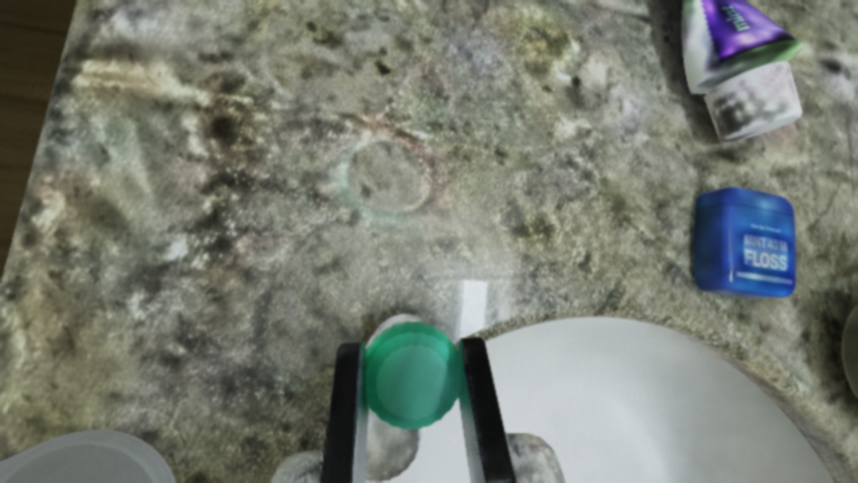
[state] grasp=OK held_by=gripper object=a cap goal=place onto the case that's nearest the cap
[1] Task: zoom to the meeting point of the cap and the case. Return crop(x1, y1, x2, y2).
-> crop(330, 250, 510, 430)
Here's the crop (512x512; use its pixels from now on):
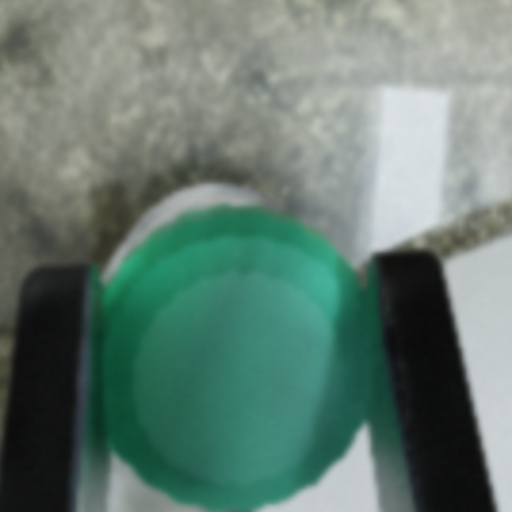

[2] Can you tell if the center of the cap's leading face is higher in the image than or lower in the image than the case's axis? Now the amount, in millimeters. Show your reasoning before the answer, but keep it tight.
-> Leading end at (233, 343), case at (219, 297)
Gap along the axis ≈ 26.1 mm
Pushed straight on, it lands at (219, 298)
Its miss has a component of 1.4 px down in the image
Scale that way ≈ 7.4 px/mm
Offset = 1.4 / 7.4 = 0.2 mm
So: 0.2 mm lower

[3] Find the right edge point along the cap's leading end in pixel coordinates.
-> (372, 340)

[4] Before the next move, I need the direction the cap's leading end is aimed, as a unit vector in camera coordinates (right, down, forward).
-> [-0.10, 0.02, 0.99]

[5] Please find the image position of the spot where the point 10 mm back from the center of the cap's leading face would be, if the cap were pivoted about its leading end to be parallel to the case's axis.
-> (240, 366)
